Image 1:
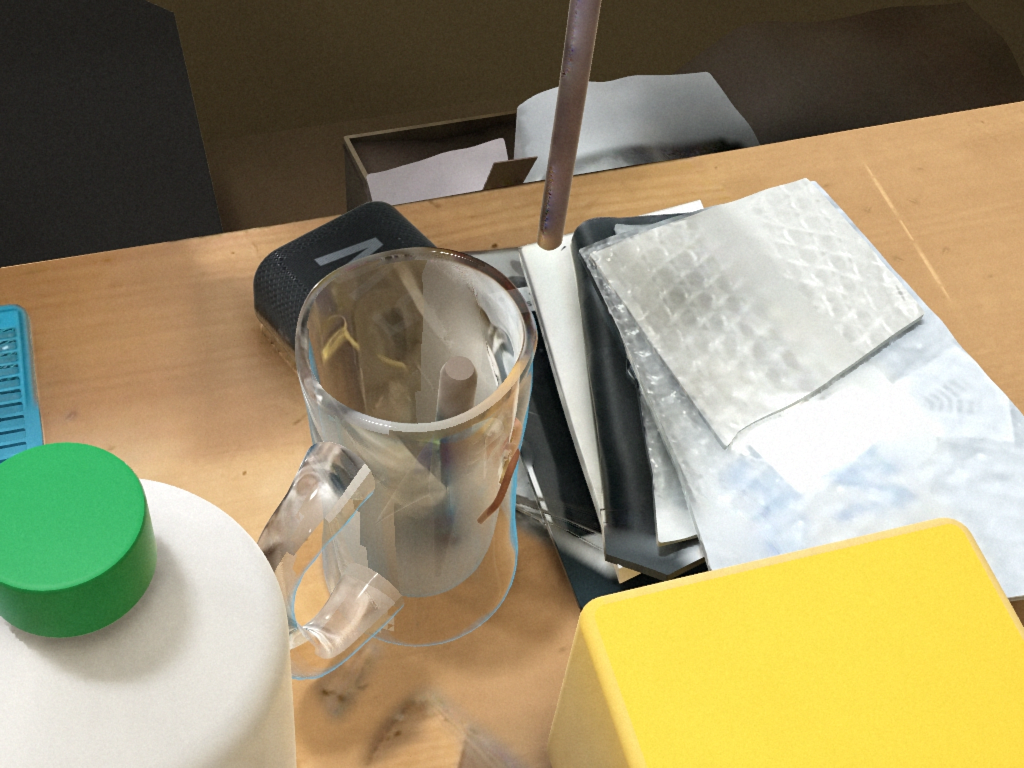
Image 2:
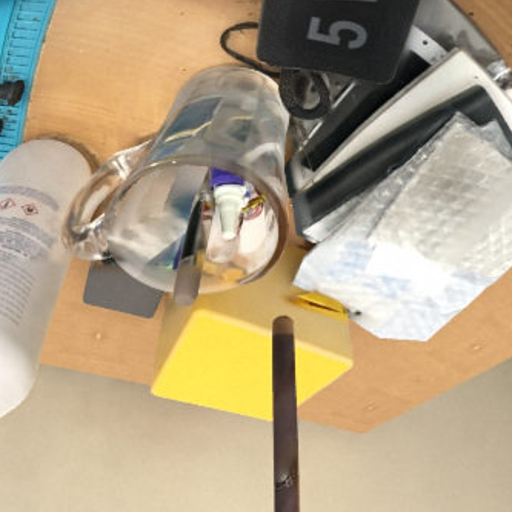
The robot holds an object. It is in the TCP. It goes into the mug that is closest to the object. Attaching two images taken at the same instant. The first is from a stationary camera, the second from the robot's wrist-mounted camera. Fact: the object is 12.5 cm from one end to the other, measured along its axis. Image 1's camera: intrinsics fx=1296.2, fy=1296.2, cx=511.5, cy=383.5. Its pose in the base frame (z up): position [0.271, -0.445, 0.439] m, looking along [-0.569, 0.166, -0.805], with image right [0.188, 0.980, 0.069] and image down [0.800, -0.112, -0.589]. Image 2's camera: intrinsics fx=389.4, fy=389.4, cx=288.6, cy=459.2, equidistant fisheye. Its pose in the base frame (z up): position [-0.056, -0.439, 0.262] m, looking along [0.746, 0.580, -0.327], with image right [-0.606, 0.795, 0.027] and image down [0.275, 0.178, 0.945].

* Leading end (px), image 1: (548, 243)
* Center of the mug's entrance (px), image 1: (415, 334)
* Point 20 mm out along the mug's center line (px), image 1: (416, 290)
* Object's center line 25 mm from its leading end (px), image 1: (558, 180)
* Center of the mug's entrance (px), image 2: (193, 236)
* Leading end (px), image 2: (283, 319)
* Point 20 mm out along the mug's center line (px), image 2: (186, 270)
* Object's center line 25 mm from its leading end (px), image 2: (283, 377)
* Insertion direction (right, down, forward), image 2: [-0.03, -0.94, 0.33]
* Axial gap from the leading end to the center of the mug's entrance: 29.3 mm
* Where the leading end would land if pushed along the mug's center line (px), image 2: (281, 266)
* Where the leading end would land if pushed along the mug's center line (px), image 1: (539, 309)
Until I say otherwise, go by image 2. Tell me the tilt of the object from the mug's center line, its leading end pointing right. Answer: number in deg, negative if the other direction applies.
0.3
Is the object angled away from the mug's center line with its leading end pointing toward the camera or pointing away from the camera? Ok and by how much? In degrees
Toward, 0.9°
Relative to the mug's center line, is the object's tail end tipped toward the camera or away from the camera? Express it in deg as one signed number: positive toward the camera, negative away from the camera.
-0.9
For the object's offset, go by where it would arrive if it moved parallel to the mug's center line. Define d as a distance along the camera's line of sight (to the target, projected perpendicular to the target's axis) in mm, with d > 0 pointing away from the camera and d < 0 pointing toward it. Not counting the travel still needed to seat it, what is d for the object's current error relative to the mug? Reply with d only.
14.0
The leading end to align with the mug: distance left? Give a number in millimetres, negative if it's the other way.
35.9
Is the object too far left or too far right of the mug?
right
